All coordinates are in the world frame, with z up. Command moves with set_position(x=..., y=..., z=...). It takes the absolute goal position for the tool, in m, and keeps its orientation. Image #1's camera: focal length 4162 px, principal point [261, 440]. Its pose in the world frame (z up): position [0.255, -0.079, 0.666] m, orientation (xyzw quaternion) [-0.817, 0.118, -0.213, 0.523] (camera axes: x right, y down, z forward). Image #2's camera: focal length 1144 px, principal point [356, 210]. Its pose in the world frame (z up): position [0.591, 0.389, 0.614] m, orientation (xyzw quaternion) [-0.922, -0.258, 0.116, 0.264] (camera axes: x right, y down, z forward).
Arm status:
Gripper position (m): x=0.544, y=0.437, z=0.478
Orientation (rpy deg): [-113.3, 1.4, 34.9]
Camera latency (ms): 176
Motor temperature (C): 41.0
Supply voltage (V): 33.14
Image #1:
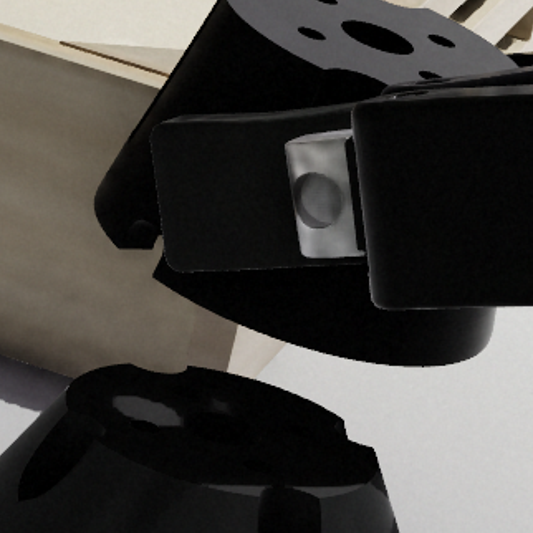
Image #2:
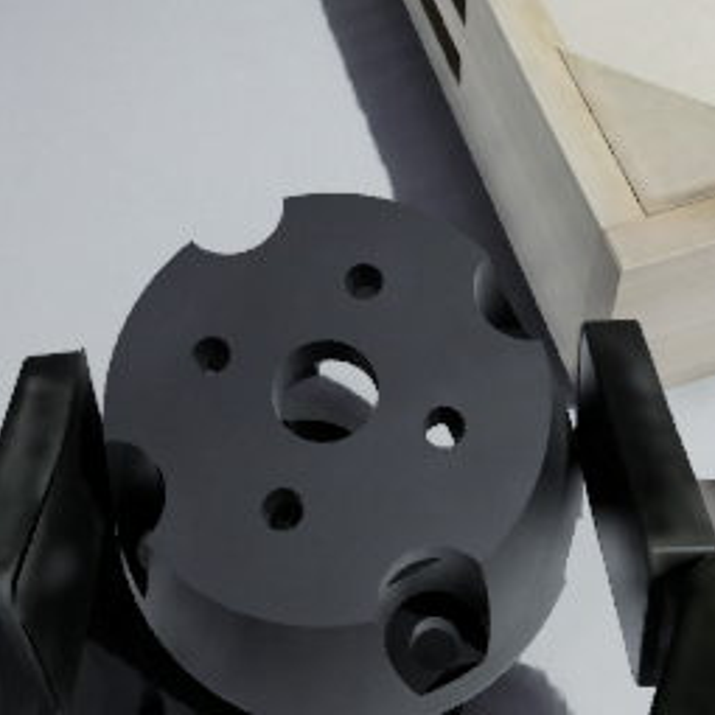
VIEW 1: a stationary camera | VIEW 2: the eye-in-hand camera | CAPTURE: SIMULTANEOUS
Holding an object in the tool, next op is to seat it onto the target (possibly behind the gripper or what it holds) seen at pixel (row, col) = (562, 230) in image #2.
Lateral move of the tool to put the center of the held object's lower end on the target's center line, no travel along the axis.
set_position(x=0.531, y=0.423, z=0.478)
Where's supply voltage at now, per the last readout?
33.14 V
